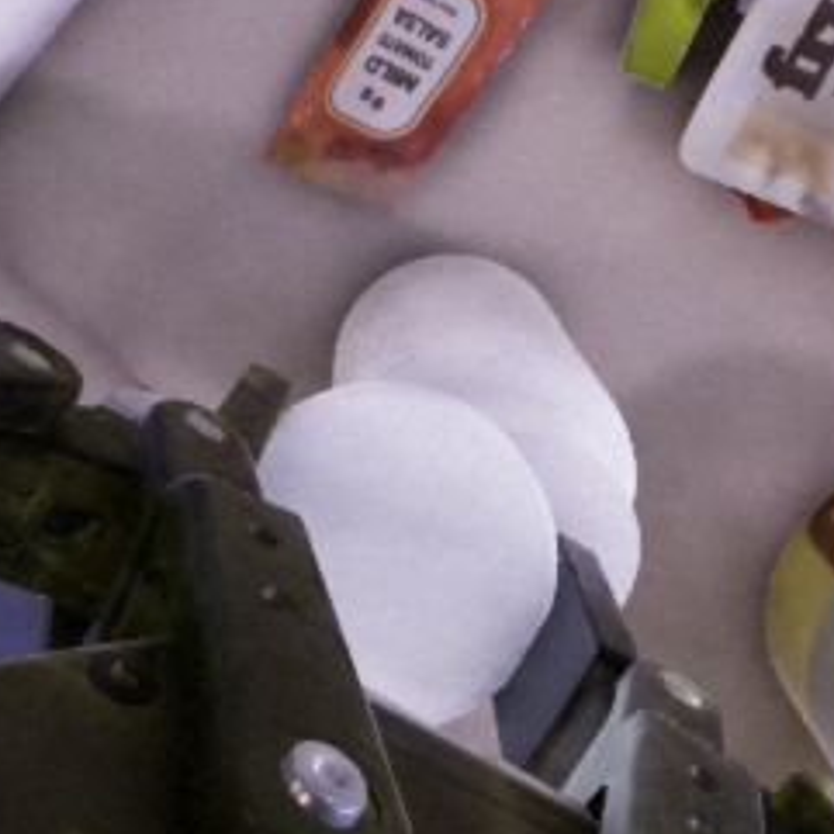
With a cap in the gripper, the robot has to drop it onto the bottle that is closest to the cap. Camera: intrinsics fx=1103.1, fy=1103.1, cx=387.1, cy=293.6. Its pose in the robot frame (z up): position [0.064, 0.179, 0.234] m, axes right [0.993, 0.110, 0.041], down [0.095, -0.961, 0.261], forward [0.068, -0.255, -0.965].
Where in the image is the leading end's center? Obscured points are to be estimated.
(381, 542)
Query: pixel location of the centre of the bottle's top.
(506, 556)
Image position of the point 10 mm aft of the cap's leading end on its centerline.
(383, 564)
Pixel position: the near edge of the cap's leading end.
(349, 383)
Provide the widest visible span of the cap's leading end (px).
327 px
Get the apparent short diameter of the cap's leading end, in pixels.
317 px
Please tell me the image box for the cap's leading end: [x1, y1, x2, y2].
[217, 380, 544, 700]
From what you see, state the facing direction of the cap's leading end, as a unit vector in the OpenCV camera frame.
[-0.03, -0.08, 1.00]
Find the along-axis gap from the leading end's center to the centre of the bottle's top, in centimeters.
0.7 cm
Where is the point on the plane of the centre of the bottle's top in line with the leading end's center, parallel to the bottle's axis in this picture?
(380, 520)
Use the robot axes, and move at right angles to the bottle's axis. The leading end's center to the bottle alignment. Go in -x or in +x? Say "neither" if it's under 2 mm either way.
+x
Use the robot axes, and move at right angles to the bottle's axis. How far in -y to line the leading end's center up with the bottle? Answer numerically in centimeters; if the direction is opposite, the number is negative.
0.4
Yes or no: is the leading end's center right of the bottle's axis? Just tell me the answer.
No
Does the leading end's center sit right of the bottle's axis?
No
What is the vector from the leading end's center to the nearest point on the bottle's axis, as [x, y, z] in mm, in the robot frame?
[19.6, -4.3, 0.0]
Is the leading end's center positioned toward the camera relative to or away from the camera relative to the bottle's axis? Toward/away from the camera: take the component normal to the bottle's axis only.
Toward
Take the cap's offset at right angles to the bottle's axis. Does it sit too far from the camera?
No.
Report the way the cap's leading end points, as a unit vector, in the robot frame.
[0.03, -0.18, -0.98]
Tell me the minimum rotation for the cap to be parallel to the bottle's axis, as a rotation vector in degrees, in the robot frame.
[11, 2, 0]
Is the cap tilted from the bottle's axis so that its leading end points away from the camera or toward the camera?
Away
